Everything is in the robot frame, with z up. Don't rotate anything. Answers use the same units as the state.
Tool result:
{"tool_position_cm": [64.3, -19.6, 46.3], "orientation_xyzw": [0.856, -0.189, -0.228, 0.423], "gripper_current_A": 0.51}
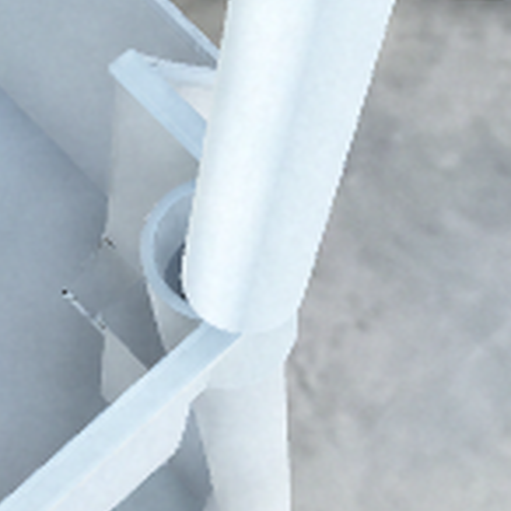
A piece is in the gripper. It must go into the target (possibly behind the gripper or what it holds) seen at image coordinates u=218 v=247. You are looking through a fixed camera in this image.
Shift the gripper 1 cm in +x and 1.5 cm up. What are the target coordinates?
[65.3, -19.6, 47.8]
